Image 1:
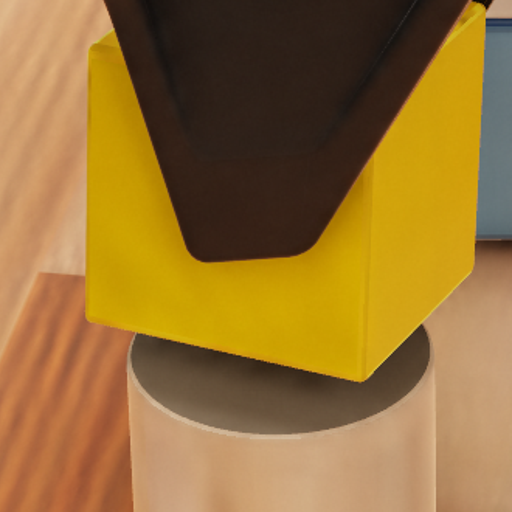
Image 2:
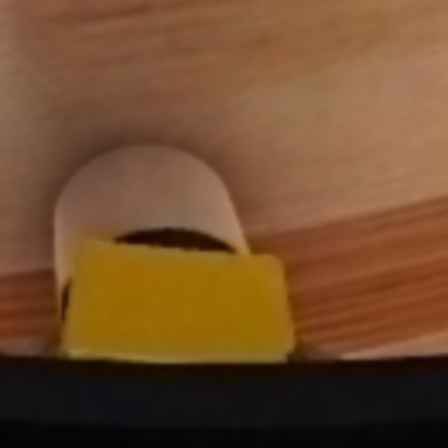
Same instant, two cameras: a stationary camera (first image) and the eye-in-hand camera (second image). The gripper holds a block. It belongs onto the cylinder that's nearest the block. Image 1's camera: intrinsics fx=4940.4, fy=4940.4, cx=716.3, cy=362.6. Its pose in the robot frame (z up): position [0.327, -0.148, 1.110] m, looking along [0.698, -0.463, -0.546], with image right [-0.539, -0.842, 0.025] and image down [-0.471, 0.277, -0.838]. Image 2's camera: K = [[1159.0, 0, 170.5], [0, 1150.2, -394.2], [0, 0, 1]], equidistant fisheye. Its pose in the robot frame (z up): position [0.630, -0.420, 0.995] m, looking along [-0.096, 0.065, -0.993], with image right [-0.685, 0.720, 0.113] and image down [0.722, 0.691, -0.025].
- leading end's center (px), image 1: (282, 297)
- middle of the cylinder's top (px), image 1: (280, 350)
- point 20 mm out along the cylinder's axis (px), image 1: (275, 177)
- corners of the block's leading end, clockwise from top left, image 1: (82, 324), (208, 213), (475, 271), (362, 387)
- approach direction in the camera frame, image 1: [-0.02, 0.84, 0.55]
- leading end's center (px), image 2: (168, 329)
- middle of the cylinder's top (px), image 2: (161, 309)
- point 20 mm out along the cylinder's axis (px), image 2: (177, 385)
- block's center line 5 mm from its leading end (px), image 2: (168, 348)
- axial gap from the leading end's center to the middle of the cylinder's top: 6.5 mm
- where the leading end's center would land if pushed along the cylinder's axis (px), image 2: (163, 306)
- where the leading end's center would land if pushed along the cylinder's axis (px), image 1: (284, 353)

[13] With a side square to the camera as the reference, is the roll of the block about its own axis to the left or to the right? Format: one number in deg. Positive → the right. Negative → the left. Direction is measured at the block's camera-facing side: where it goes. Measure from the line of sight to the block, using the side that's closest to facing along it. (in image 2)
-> +5.6

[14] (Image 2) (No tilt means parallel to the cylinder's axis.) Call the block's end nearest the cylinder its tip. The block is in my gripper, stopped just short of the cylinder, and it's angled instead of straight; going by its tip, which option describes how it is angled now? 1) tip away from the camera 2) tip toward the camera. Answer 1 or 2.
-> 1

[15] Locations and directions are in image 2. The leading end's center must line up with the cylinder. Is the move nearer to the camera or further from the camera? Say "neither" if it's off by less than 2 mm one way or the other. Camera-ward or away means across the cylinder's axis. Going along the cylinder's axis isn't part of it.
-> neither
